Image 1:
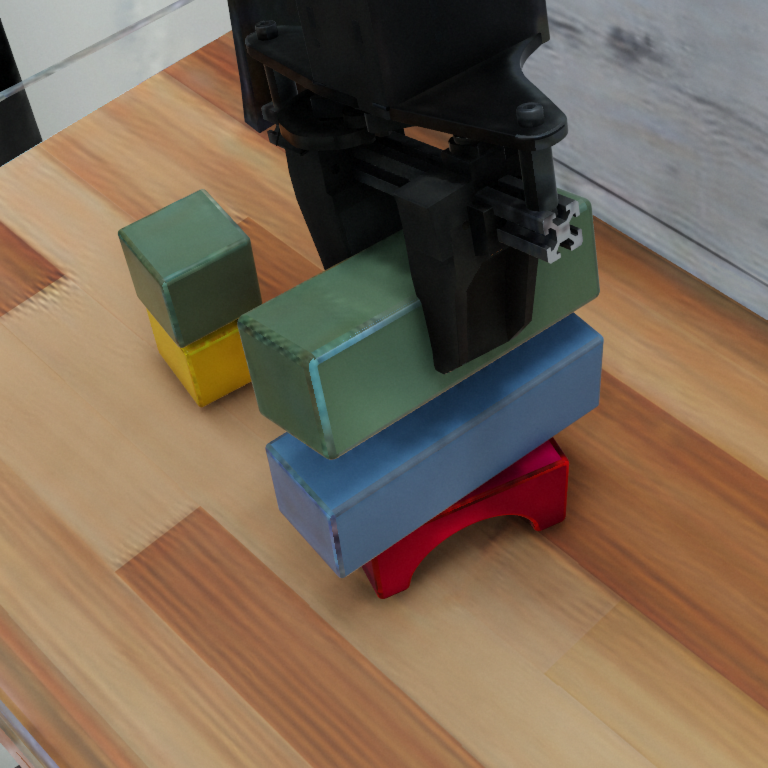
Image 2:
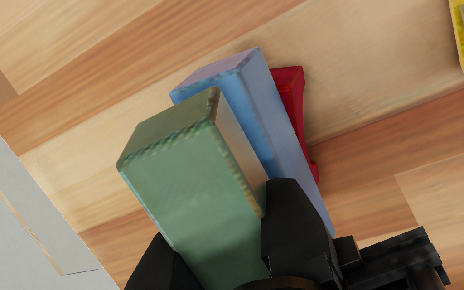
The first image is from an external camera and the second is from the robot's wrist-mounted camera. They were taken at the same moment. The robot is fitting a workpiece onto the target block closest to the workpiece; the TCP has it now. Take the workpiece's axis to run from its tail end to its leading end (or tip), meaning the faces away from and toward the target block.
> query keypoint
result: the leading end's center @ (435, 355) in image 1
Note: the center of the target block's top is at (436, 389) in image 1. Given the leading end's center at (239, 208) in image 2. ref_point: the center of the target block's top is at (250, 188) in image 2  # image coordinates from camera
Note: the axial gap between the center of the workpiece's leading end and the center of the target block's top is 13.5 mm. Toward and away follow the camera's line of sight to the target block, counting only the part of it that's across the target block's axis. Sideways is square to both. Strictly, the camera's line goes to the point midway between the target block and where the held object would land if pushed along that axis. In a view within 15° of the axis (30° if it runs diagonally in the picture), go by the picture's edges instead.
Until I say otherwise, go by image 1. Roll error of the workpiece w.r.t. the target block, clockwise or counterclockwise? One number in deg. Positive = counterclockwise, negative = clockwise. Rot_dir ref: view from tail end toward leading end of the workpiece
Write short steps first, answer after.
Across its leading end, its midline runs from (293, 440) to (562, 279)
Matched to the target block, that would run from (289, 437) to (566, 281)
So it's rolled about 2° counterclockwise
Answer: 2

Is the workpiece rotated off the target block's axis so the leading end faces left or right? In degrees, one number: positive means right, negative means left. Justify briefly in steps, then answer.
Leading end at (435, 355)
10 mm back along its center line: (428, 321)
If it were straight, that would be at (433, 328)
The difference has a component of 3.9 px left
At about 4.12 px/mm, that's 3.9 / 4.12 = 0.9 mm
Its tail end leans asin(0.9 / 10) = 5° that way, so its leading end points right
Answer: 5

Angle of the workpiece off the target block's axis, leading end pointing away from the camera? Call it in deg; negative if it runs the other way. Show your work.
Leading end at (435, 355)
10 mm back along its center line: (428, 321)
If it were straight, that would be at (433, 328)
The difference has a component of 8.0 px away from the camera
At about 3.04 px/mm, that's 8.0 / 3.04 = 2.6 mm
Its tail end leans asin(2.6 / 10) = 15° that way, so its leading end points toward the camera
Answer: -15

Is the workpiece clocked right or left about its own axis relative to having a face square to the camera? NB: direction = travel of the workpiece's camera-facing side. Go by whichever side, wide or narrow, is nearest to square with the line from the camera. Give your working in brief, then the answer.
Across its leading end, its midline runs from (293, 440) to (562, 279)
Square to the camera, that would run from (262, 387) to (609, 323)
So it's rolled about 34° right
Answer: right
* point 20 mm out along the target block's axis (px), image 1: (433, 337)
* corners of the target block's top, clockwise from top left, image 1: (261, 445), (528, 274), (604, 335), (331, 520)
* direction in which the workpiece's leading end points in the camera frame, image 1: [0.17, 0.81, 0.56]
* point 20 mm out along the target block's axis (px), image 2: (234, 219)
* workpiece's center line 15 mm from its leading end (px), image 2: (238, 234)
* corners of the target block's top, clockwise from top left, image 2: (164, 94), (236, 66), (330, 275), (262, 284)
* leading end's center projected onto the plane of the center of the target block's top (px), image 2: (249, 188)
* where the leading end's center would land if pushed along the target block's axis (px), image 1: (437, 390)
